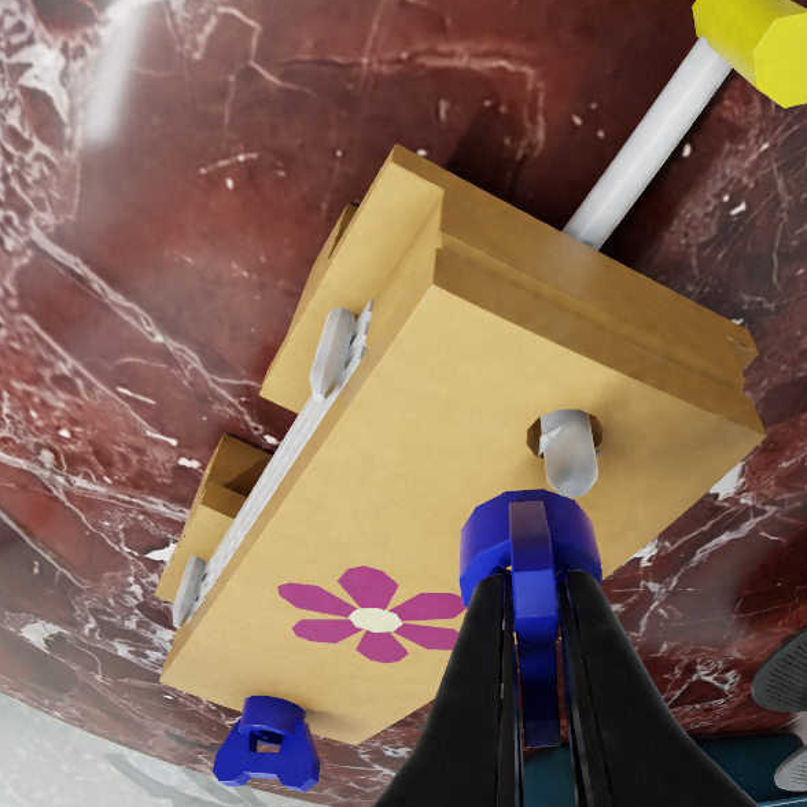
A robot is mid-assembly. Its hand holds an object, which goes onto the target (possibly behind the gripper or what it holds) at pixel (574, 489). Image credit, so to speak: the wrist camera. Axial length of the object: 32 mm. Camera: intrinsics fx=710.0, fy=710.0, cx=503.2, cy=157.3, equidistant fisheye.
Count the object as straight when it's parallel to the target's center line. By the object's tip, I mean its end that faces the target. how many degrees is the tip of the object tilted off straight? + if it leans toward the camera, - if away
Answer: -13°
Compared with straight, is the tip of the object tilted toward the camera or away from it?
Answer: The tip is tilted 13° away from the camera.
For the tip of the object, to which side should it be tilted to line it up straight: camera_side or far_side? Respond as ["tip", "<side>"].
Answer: ["tip", "camera_side"]
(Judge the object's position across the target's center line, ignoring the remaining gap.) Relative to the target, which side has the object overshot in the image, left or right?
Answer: Left
